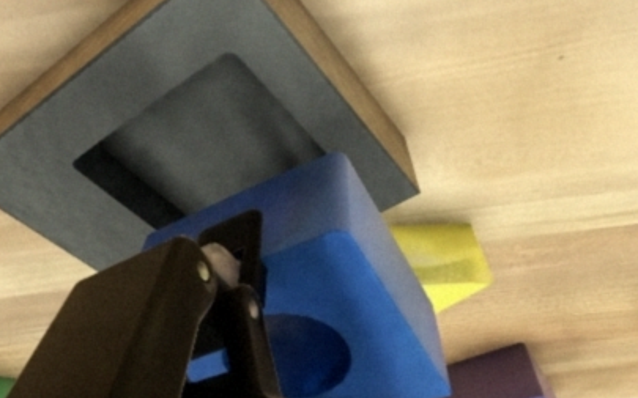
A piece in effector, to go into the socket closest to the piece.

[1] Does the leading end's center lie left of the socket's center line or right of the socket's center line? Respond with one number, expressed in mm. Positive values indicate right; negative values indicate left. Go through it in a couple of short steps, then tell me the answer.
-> Leading end at (292, 271), socket at (219, 178)
Gap along the axis ≈ 35.0 mm
Pushed straight in, it lands at (290, 203)
Its miss has a component of 72.6 px right
Scale that way ≈ 2.55 px/mm
Offset = 72.6 / 2.55 = 28.5 mm
Answer: 28.5
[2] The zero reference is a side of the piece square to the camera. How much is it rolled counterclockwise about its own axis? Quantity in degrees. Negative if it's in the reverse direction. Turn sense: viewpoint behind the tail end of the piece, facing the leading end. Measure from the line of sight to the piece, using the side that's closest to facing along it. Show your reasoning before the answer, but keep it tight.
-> Across its leading end, its midline runs from (204, 305) to (392, 233)
Square to the camera, that would run from (185, 264) to (399, 278)
So it's rolled about 32° counterclockwise
Answer: 32
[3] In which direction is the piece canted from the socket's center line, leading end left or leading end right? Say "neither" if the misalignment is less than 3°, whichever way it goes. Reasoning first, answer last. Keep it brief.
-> Leading end at (292, 271)
30 mm back along its center line: (288, 338)
If it were straight, that would be at (294, 346)
The difference has a component of 7.2 px left
At about 3.22 px/mm, that's 7.2 / 3.22 = 2.2 mm
Its tail end leans asin(2.2 / 30) = 4° that way, so its leading end points right
Answer: Right
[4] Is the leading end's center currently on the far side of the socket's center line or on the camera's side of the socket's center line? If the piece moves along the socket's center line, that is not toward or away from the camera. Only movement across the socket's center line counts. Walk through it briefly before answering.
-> Leading end at (292, 271), socket at (219, 178)
Gap along the axis ≈ 35.0 mm
Pushed straight in, it lands at (290, 203)
Its miss has a component of 21.0 px away from the camera
Scale that way ≈ 1.87 px/mm
Offset = 21.0 / 1.87 = 11.2 mm
Answer: Far side
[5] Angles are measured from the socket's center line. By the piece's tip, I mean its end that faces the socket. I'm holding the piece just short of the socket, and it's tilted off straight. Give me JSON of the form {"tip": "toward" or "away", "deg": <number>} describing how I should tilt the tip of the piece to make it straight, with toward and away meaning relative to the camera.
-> {"tip": "toward", "deg": 8}
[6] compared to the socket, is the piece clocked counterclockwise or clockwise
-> clockwise
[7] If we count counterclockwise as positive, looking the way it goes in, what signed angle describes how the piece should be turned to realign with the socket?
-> 7°
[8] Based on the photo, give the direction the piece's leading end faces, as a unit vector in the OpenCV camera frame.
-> [0.05, -0.55, 0.83]
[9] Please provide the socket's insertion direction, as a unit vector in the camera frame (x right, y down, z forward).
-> [-0.02, -0.67, 0.75]
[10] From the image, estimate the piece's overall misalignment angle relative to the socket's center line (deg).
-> 9°
